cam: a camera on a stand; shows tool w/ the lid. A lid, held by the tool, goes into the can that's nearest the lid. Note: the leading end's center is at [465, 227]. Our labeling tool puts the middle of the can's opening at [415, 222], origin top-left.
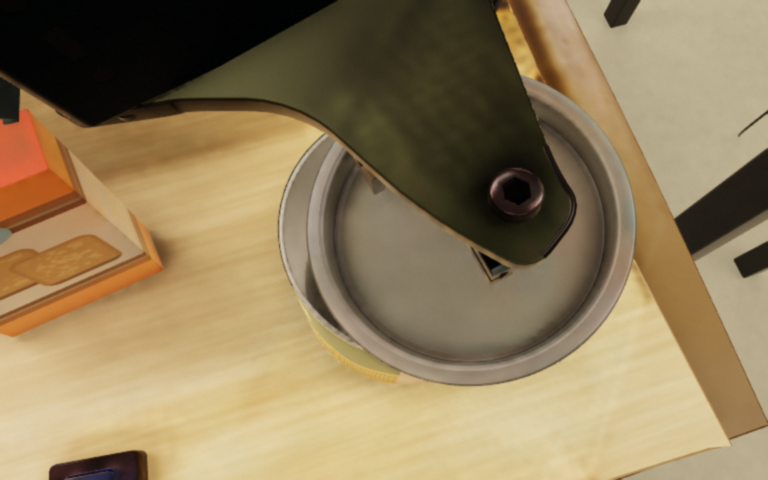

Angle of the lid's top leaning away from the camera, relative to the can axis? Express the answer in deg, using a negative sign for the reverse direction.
-10.6
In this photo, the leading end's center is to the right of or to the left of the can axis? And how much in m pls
right, 0.011 m
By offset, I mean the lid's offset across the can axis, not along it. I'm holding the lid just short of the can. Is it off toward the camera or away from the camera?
It's off toward the camera.
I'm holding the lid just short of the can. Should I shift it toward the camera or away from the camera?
I should shift it away from the camera.
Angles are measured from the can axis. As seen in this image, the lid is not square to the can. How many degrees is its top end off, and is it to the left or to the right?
7.8 degrees, to the left
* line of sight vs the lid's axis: 12.8 deg
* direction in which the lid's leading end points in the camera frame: [0.16, 0.20, 0.97]
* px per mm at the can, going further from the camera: 4.0
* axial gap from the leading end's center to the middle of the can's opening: 0.009 m
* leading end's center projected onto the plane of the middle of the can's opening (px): [459, 241]
